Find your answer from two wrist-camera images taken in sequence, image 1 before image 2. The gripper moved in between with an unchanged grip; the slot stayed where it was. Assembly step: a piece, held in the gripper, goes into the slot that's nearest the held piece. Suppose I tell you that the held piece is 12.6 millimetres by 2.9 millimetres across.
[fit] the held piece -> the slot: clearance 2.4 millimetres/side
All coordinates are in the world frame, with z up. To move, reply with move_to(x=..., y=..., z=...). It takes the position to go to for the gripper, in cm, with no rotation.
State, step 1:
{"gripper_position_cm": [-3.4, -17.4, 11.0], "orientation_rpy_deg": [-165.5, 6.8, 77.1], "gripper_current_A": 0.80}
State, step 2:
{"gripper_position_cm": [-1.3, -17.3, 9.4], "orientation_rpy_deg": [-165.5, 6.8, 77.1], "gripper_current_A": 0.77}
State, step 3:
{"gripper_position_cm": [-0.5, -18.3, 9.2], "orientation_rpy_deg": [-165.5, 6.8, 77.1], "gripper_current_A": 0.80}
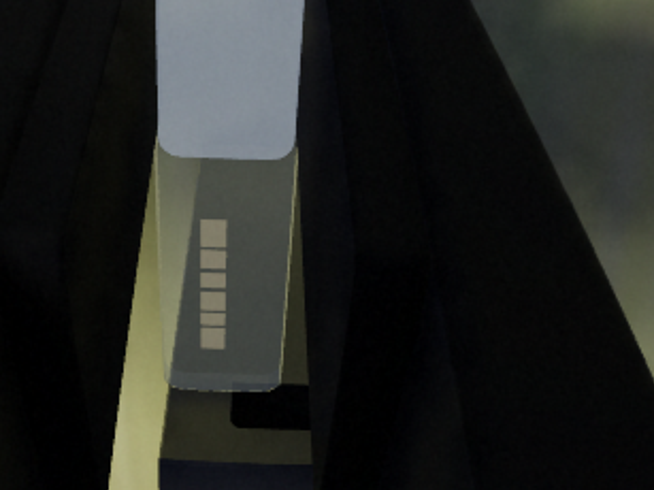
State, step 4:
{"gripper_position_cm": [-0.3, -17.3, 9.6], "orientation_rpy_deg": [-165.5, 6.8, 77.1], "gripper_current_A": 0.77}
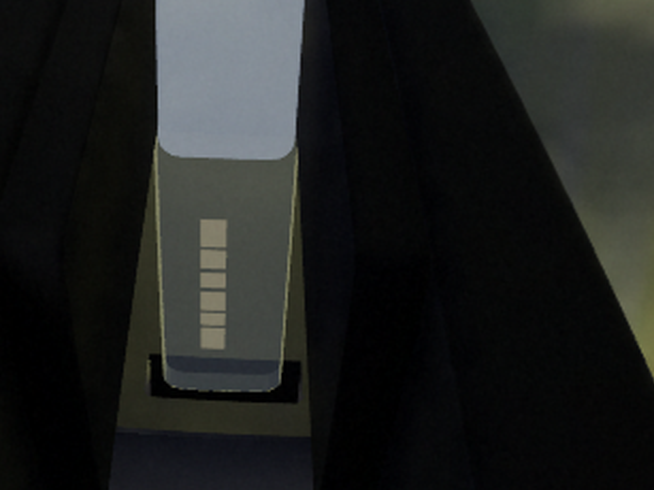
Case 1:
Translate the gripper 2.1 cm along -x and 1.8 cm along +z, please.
move_to(x=-2.4, y=-17.3, z=11.4)

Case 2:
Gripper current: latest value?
0.77 A

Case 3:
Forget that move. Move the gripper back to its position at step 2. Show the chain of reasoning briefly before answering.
Now at [-0.3, -17.3, 9.6]
Move by [-1.0, 0.0, -0.2]
x: -0.3 - 1.0 = -1.3
y: -17.3 + 0.0 = -17.3
z: 9.6 - 0.2 = 9.4
=> move_to(x=-1.3, y=-17.3, z=9.4)
